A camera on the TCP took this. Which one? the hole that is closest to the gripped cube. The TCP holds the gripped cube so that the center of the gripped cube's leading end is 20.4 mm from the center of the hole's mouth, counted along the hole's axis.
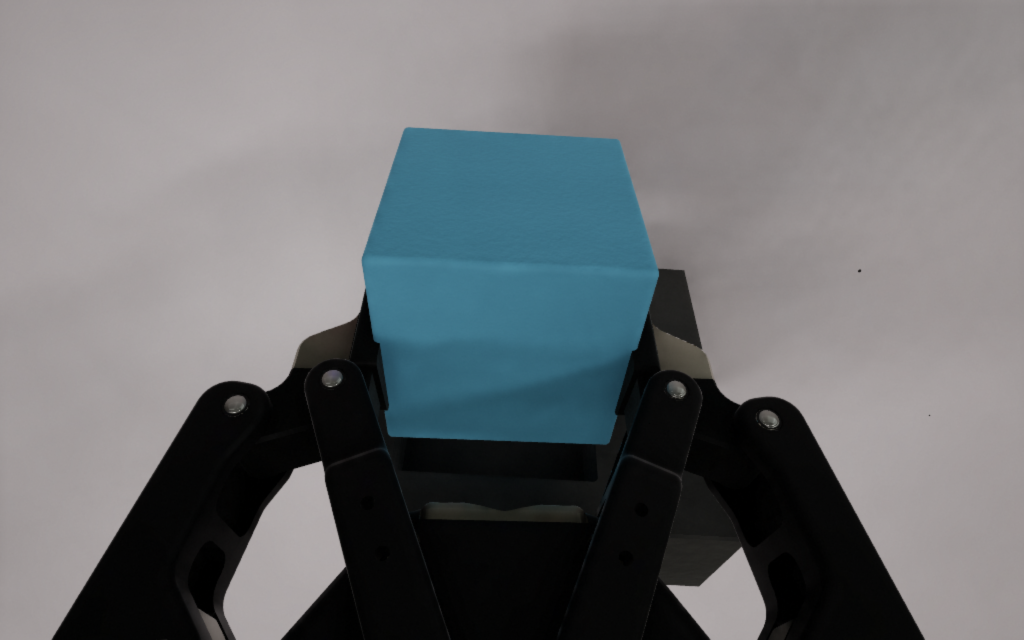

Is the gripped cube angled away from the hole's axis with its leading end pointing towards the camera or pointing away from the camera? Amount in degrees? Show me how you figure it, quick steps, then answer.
If it were straight, the gripped cube would be seen about 36° from end-on
It's seen about 43° from end-on
Its tail end leans 43 - 36 = 7° away from the camera, so its leading end points towards the camera
Final answer: Towards, 7°
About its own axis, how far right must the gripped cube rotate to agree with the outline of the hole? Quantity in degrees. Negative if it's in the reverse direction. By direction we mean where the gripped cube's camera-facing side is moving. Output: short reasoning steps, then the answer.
Across its leading end, its midline runs from [403, 356] to [597, 364]
Matched to the hole, that would run from [403, 354] to [598, 366]
So it's rolled about 1° right
Final answer: -1
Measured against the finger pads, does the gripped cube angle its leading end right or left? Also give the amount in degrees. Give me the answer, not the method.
0°
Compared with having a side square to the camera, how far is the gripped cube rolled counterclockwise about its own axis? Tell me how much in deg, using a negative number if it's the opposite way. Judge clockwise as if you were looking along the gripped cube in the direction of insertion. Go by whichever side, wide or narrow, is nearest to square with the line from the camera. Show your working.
Across its leading end, its midline runs from [403, 356] to [597, 364]
Square to the camera, that would run from [404, 354] to [598, 366]
So it's rolled about 2° counterclockwise
Final answer: 2
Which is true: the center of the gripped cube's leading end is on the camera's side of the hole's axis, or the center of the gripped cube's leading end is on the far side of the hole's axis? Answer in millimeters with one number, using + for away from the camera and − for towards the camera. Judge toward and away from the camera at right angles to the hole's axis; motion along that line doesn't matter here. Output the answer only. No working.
-3.6
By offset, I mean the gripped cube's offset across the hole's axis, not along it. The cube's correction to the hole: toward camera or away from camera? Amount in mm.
Away from camera, 3.6 mm.
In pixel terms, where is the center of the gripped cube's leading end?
[501, 360]
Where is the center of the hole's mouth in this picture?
[499, 387]
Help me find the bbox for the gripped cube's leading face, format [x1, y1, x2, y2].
[387, 292, 609, 447]
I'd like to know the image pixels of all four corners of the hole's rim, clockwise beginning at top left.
[418, 310], [587, 321], [598, 482], [389, 469]
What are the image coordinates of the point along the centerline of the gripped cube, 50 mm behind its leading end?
[510, 223]
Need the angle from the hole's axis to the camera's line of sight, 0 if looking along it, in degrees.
34°
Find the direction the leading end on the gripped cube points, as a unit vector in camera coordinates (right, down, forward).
[-0.06, 0.73, 0.68]
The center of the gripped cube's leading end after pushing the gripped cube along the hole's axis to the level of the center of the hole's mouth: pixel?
[498, 396]
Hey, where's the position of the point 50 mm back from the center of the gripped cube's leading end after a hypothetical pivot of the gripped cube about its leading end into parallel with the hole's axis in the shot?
[510, 238]
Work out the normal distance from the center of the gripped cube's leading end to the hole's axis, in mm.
3.6 mm
